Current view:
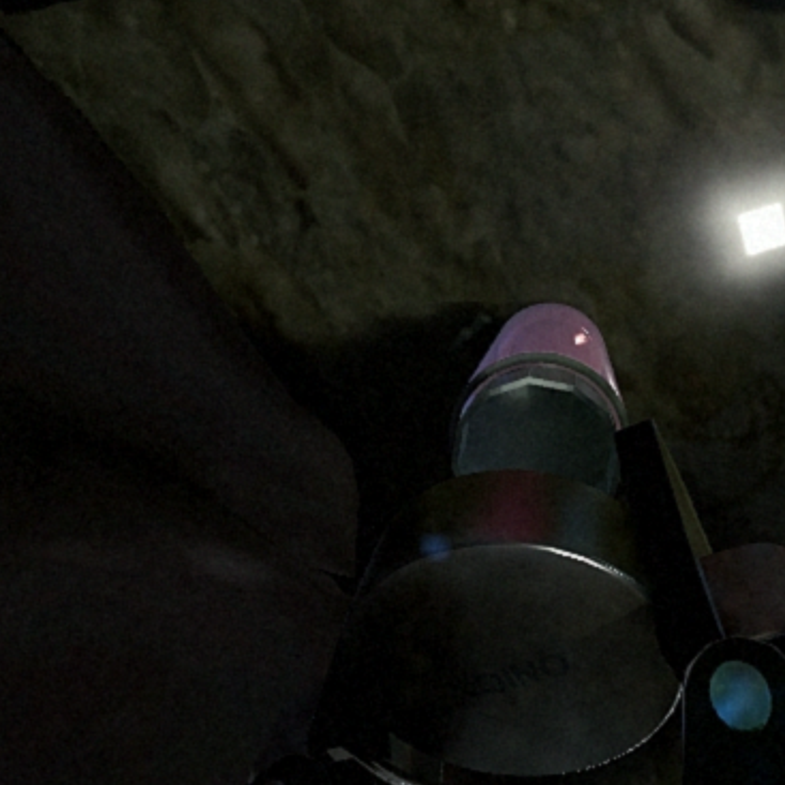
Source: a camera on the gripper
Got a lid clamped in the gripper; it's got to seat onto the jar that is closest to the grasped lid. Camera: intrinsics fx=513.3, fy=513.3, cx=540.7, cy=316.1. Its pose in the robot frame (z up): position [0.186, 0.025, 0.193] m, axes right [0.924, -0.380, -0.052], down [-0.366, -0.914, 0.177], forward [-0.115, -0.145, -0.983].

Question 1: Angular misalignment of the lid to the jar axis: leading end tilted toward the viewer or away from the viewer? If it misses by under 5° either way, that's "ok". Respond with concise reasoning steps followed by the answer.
Leading end at (519, 588)
10 mm back along its center line: (512, 654)
If it were straight, that would be at (511, 642)
The difference has a component of 12.9 px away from the viewer
At about 6.69 px/mm, that's 12.9 / 6.69 = 1.9 mm
Its back end leans asin(1.9 / 10) = 11° that way, so its leading end points toward the viewer
Answer: Toward

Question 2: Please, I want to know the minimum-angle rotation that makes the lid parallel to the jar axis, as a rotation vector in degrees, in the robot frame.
[-11, 4, 0]

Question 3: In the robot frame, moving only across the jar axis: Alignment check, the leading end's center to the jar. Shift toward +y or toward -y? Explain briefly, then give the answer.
Move to the right ≈ 0.0 mm, along [0.87, -0.49, 0.00]
Move away from the viewer ≈ -2.5 mm, along [-0.49, -0.87, 0.00]
y: 0.0 × -0.49 + -2.5 × -0.87 = 2.2 mm
Answer: +y

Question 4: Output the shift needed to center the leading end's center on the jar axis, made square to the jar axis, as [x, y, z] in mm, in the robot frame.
[1.2, 2.1, 0.0]

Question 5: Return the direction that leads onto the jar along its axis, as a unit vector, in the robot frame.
[0.00, 0.00, -1.00]

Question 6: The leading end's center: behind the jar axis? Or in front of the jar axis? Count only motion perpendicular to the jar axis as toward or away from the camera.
Behind

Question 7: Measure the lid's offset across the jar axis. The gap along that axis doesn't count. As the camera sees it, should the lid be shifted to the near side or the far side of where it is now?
the near side

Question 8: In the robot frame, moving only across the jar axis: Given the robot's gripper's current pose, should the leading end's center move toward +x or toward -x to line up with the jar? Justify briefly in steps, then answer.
Move to the right ≈ 0.0 mm, along [0.87, -0.49, 0.00]
Move away from the viewer ≈ -2.5 mm, along [-0.49, -0.87, 0.00]
x: 0.0 × 0.87 + -2.5 × -0.49 = 1.2 mm
Answer: +x

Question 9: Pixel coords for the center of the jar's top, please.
(536, 460)

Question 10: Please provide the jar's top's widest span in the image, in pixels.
171

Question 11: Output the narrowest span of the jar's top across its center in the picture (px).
158

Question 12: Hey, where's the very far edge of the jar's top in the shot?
(525, 538)

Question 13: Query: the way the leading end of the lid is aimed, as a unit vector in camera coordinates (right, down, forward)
[0.04, -0.37, 0.93]

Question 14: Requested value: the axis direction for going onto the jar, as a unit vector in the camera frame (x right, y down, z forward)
[0.05, -0.18, 0.98]

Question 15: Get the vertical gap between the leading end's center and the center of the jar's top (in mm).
36.6

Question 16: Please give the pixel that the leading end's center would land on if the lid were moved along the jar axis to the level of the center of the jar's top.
(534, 471)

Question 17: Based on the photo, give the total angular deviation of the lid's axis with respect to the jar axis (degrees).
11

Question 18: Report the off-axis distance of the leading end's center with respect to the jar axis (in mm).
2.5
